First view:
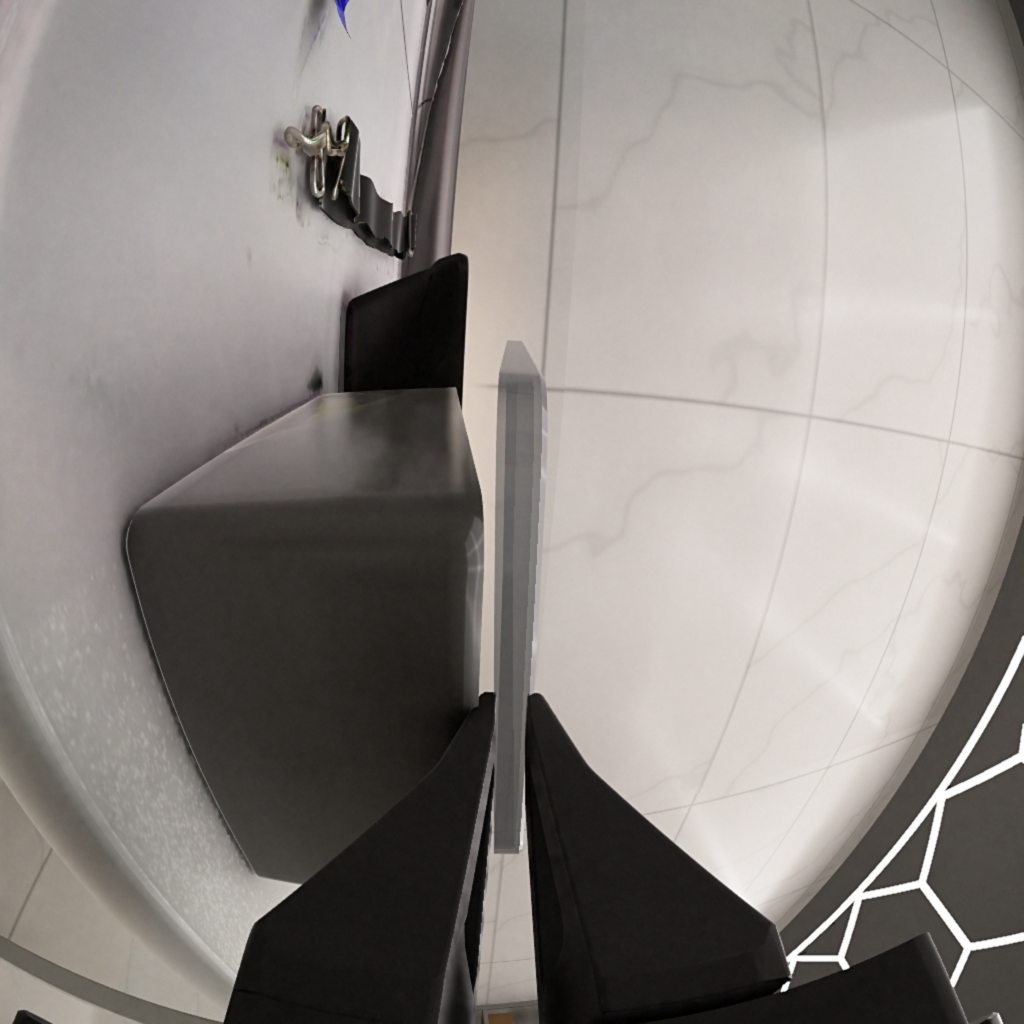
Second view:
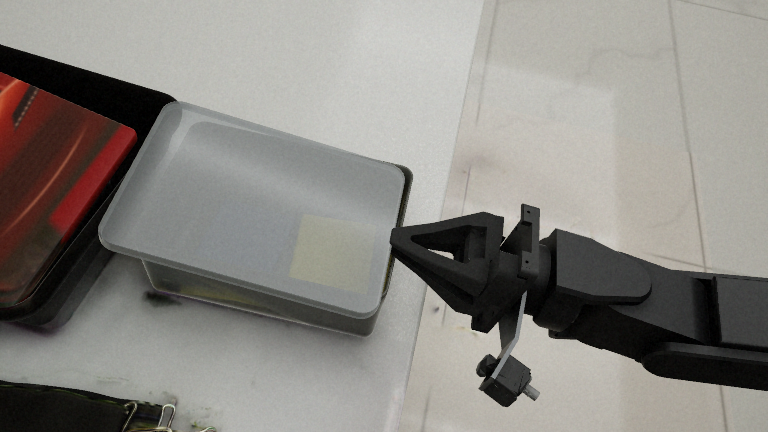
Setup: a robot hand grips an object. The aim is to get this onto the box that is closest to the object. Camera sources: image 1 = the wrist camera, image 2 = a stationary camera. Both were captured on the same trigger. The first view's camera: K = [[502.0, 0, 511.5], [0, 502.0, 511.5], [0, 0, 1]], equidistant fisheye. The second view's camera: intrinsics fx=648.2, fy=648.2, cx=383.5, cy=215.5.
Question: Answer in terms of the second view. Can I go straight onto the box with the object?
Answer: No. Tilt the object's tail end 7 degrees left and 5 degrees farther from the camera, pivoting on its leading end. Shift the object 13.4 mm right and 18.1 mm farther from the camera. Then guide it straight on.
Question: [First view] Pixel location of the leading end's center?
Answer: (501, 533)
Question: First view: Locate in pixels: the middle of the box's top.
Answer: (456, 589)
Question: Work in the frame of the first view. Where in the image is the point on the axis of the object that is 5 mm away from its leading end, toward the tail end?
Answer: (514, 533)
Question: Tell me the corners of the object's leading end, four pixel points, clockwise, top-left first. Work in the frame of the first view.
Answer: (507, 339), (502, 571), (493, 869), (496, 380)
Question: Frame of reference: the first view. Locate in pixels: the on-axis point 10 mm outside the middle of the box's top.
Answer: (482, 589)
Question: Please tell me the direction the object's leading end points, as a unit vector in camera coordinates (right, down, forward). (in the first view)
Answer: [-1.00, -0.02, -0.01]
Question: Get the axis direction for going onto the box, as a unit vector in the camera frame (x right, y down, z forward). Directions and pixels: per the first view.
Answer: [-0.99, -0.01, -0.15]
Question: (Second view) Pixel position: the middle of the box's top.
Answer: (282, 202)
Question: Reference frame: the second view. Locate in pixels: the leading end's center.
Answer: (264, 206)
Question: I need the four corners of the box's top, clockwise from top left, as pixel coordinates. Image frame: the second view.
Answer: (194, 118), (416, 168), (386, 302), (125, 241)
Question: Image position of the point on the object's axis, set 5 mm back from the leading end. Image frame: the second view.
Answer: (265, 202)
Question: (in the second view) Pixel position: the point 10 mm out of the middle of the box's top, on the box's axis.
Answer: (282, 194)
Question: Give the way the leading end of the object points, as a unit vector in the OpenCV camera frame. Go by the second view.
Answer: [-0.24, 0.55, 0.80]
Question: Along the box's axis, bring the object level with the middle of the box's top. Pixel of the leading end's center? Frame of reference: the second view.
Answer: (265, 220)
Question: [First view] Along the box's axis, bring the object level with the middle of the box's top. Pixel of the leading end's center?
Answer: (457, 533)
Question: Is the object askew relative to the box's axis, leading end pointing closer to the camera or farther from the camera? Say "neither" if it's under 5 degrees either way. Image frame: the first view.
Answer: Farther
